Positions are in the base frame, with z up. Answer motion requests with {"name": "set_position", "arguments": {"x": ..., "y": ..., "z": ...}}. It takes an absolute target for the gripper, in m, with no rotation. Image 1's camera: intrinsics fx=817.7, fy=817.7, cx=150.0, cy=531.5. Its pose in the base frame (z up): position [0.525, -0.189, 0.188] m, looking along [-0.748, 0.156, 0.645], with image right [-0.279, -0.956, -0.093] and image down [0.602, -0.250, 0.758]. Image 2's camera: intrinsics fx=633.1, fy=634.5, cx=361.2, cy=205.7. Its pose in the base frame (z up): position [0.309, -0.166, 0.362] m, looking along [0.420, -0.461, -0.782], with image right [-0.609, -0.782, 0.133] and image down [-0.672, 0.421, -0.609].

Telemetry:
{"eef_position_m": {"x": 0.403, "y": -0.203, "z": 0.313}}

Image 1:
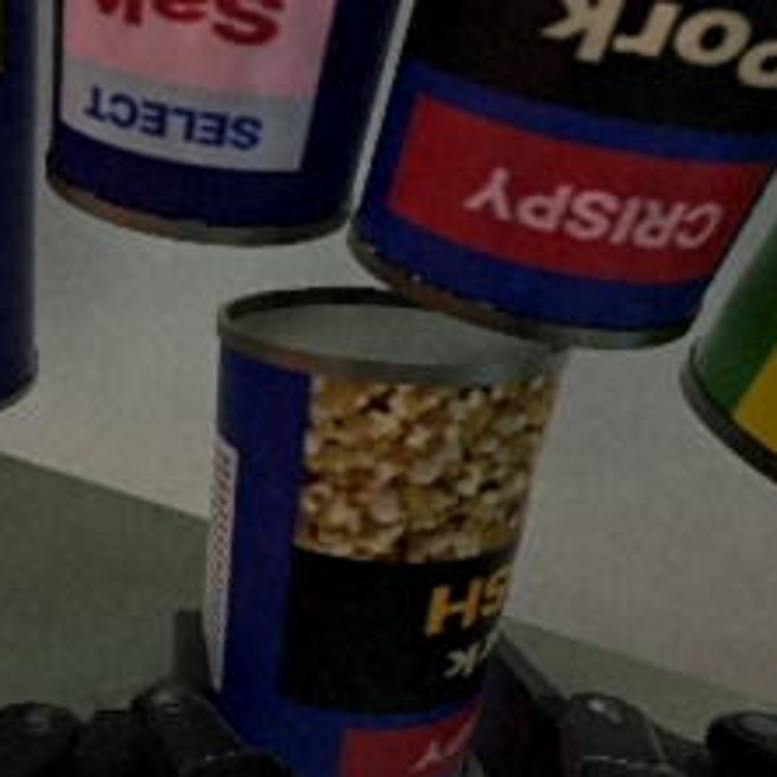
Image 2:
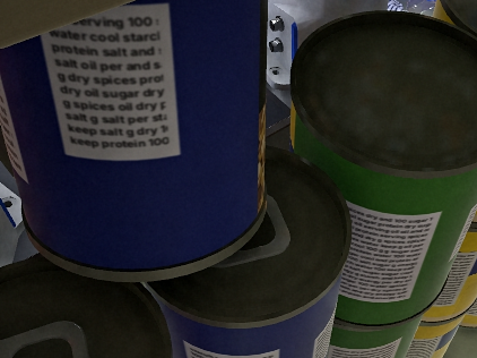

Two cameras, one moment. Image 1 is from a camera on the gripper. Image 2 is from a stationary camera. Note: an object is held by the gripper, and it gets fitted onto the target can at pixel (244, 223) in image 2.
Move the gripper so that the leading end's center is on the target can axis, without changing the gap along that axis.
{"name": "set_position", "arguments": {"x": 0.390, "y": -0.220, "z": 0.313}}
